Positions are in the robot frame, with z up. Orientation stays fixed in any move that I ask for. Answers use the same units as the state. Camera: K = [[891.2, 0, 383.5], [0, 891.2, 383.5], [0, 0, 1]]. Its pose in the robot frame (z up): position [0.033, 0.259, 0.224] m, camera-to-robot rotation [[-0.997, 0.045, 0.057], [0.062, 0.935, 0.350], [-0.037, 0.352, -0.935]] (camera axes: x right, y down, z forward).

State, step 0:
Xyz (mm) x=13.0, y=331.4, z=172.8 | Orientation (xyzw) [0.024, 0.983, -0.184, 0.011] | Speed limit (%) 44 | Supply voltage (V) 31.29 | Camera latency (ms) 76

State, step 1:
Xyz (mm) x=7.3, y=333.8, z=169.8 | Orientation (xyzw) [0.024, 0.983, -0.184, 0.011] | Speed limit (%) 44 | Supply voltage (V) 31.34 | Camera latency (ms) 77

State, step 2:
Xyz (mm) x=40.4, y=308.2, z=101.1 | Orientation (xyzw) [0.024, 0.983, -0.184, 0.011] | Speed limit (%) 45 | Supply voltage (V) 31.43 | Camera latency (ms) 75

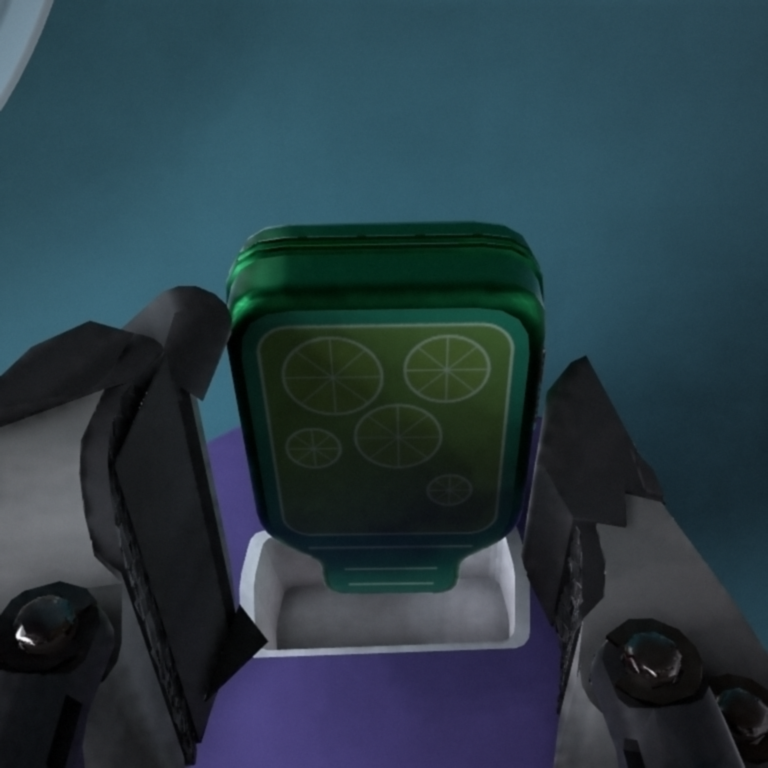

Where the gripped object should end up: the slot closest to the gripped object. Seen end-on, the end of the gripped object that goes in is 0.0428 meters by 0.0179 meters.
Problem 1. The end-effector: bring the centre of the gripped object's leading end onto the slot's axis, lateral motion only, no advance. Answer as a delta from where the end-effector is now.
x=1.6, y=2.3, z=3.4
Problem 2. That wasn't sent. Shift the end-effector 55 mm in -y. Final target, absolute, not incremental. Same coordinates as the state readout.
x=40.4, y=253.2, z=101.1
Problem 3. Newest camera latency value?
75 ms
